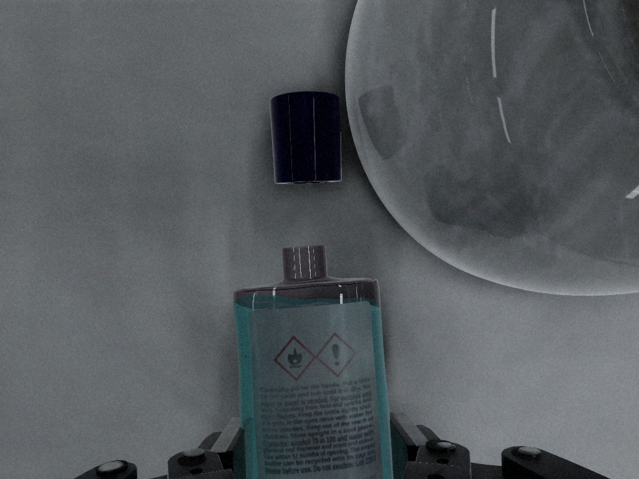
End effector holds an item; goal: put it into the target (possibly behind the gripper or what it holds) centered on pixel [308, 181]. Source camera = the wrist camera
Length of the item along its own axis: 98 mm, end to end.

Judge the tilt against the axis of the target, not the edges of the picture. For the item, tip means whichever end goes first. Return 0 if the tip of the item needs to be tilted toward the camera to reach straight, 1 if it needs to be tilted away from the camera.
0
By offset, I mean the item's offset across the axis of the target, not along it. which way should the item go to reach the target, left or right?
right
